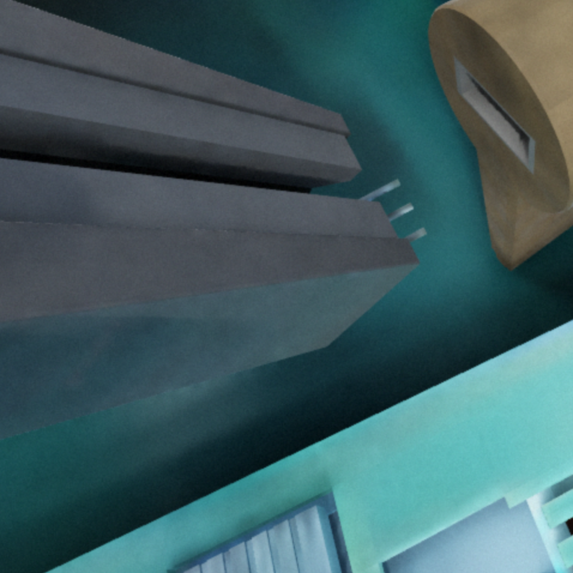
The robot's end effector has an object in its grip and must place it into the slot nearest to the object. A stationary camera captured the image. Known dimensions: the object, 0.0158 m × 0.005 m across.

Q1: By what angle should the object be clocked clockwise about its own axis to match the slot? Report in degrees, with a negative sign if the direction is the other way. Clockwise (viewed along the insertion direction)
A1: -4

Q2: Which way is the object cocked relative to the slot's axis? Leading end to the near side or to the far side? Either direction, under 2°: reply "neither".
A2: near side

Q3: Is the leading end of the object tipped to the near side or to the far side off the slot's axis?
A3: near side

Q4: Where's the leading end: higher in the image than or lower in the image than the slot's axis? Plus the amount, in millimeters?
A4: lower, 6.0 mm

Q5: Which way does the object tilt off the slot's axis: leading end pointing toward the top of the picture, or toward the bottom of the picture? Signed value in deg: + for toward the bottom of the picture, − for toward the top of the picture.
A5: 5

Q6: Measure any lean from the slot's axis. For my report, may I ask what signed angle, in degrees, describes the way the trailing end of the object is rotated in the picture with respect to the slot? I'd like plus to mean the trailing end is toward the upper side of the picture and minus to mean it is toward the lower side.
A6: +5°

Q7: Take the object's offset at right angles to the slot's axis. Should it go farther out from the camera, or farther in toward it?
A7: Farther in toward the camera, 11.6 mm.

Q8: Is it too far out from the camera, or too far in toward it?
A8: Too far out from the camera, 11.6 mm.

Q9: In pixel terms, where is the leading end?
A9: (412, 205)

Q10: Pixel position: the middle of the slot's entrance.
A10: (493, 114)

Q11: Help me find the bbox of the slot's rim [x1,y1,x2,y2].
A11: [458, 62, 529, 167]

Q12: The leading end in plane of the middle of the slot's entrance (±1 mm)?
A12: no

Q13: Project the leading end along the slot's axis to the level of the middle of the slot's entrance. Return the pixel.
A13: (493, 153)
